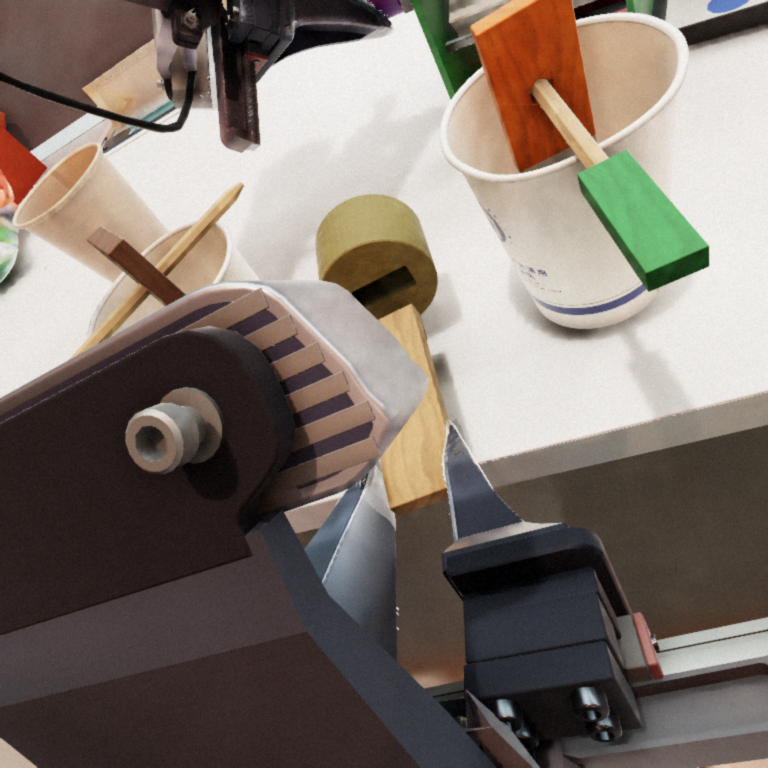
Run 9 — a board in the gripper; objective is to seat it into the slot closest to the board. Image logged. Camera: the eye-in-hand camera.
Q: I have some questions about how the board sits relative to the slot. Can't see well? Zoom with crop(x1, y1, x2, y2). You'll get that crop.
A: crop(190, 190, 580, 580)
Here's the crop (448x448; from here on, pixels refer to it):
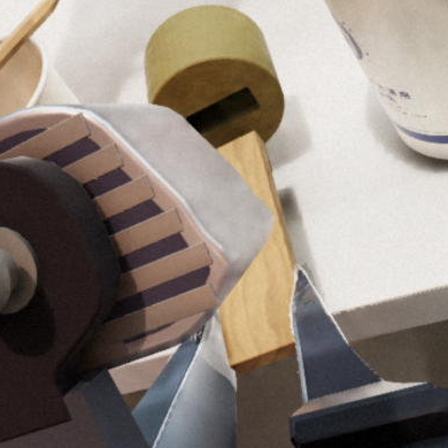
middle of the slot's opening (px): (218, 115)
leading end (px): (227, 151)
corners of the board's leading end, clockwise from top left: (190, 160), (254, 128), (263, 141), (201, 172)
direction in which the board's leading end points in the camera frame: [-0.16, -0.79, 0.59]
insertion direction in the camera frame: [-0.14, -0.76, 0.64]
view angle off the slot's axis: 41 degrees
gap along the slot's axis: 12.5 mm
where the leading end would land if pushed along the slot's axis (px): (222, 128)
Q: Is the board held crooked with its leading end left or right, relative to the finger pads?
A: left
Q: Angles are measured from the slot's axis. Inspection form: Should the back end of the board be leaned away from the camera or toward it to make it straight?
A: The back end should be leaned 4° toward the camera.
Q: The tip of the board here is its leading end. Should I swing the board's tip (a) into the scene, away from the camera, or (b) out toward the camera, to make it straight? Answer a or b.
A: a
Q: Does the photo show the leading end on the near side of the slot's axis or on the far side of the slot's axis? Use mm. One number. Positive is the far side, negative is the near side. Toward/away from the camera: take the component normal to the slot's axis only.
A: 6.3
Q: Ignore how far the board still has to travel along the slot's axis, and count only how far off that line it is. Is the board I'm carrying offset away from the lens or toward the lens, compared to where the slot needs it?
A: It's offset away from the lens.
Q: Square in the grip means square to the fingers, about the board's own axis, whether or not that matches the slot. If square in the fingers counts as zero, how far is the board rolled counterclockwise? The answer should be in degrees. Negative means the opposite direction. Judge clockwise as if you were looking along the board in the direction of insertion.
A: 1
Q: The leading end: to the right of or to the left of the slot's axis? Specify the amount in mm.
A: 0.5 mm right
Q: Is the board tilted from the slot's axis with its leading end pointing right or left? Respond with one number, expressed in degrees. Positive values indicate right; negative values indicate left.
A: 0
